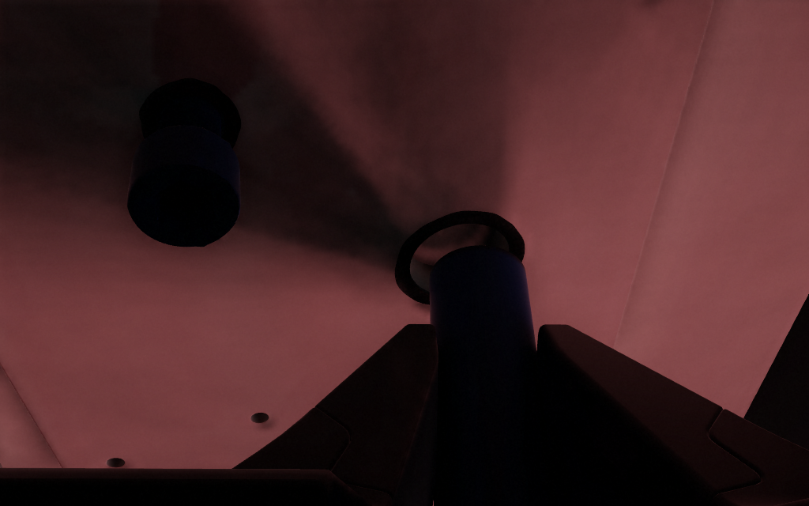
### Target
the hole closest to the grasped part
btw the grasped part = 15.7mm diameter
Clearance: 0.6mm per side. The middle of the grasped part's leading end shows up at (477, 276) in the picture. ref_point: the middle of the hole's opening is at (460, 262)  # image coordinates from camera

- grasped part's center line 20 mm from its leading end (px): (485, 379)
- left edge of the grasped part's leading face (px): (430, 284)
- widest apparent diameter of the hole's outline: 102 px
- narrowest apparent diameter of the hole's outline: 71 px
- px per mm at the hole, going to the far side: 4.1
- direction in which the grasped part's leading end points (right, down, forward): [0.01, -0.73, 0.69]
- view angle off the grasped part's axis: 49°
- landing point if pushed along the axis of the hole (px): (471, 260)
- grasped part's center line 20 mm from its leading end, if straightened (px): (510, 373)
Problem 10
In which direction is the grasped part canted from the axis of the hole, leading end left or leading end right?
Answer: right
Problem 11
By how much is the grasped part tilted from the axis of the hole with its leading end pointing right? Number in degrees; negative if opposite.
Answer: +11
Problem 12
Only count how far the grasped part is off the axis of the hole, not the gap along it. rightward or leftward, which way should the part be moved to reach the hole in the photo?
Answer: leftward
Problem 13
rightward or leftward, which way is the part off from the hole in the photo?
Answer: rightward
